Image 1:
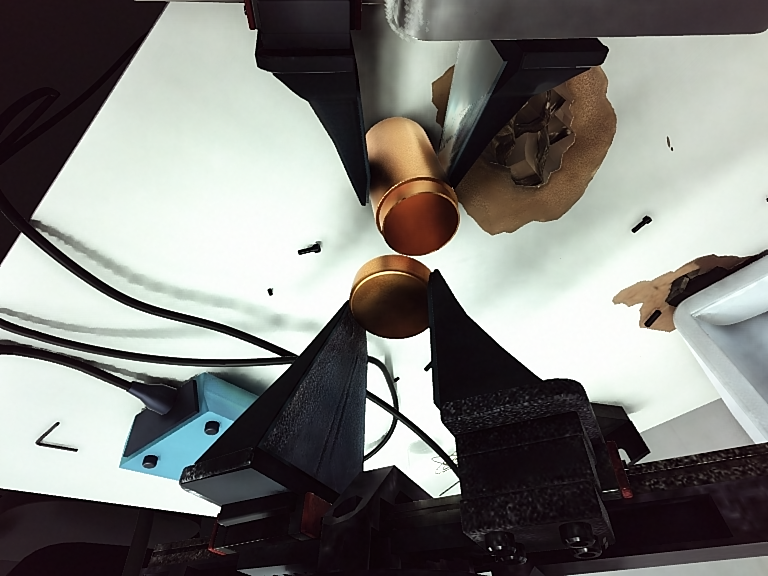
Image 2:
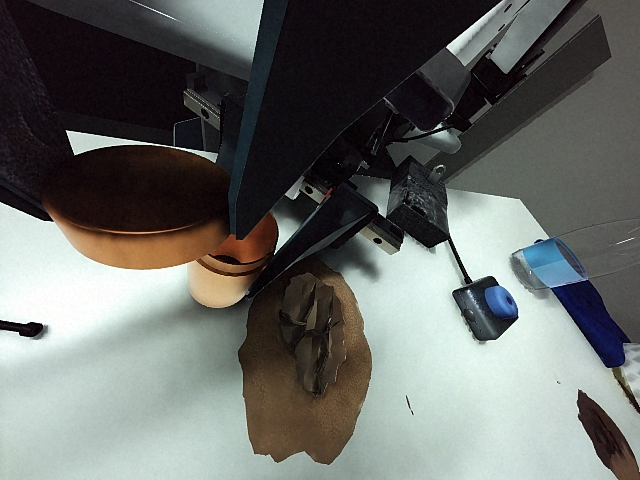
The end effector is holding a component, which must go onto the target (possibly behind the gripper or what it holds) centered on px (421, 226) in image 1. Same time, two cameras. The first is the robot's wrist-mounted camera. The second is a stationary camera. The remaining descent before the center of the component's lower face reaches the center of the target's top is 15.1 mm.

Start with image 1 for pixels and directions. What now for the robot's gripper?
Tilt the component's back end 10.8° right and 11.7° farther from the camera, pivoting on its leading end. Move the component 17 mm right and 15 mm closer to the camera. Then push it straight on.
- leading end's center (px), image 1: (395, 290)
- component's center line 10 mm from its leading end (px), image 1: (393, 307)
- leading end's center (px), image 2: (163, 215)
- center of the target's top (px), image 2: (239, 226)
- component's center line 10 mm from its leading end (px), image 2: (155, 181)
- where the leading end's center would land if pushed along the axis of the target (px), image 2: (168, 242)
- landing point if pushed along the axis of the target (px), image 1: (388, 264)
